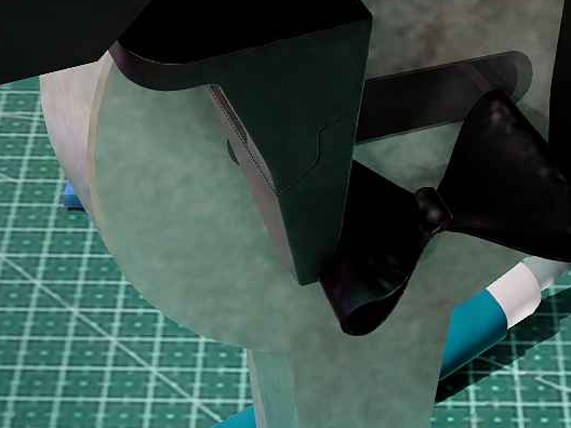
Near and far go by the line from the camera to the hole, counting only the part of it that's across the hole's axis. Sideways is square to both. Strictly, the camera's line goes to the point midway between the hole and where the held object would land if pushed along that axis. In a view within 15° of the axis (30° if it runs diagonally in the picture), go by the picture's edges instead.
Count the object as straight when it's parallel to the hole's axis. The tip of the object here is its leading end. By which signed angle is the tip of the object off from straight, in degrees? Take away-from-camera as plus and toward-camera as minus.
-10.4°

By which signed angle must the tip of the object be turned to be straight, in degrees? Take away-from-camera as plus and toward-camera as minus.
+10.4°

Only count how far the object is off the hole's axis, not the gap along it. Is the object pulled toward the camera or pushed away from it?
pushed

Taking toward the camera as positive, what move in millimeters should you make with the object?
3 mm
